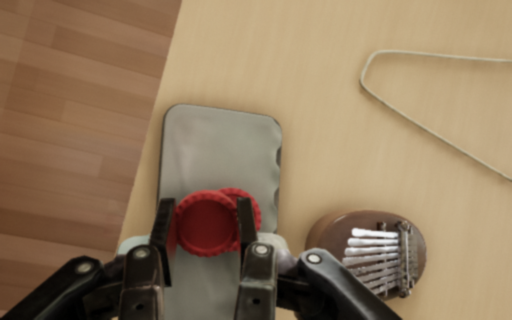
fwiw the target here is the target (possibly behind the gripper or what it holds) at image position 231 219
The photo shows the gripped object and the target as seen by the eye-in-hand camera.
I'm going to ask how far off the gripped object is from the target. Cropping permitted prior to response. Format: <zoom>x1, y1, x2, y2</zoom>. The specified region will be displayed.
<zoom>130, 140, 310, 320</zoom>
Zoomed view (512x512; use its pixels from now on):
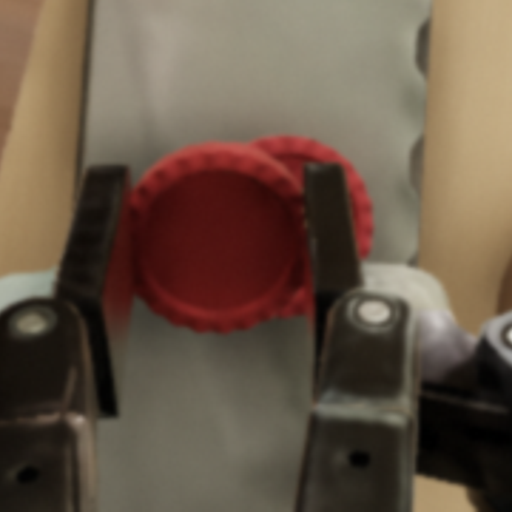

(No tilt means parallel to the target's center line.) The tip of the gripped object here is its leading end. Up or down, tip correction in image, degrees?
Down 15°

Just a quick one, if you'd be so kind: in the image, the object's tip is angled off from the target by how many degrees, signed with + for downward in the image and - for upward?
-15°

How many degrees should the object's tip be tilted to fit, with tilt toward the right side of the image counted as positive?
-11°

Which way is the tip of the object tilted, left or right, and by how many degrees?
Right, 11 degrees
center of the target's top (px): [287, 227]
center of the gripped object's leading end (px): [218, 230]
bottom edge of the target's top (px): [287, 319]
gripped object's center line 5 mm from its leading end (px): [217, 242]
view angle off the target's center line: 14 degrees

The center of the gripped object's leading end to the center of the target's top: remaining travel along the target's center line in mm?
Unclear when looking along the axis: roughly 0 to 18 mm. A look from the side would settle it.
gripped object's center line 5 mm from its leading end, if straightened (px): [223, 234]
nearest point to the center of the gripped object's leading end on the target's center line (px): [294, 230]
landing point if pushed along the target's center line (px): [213, 227]
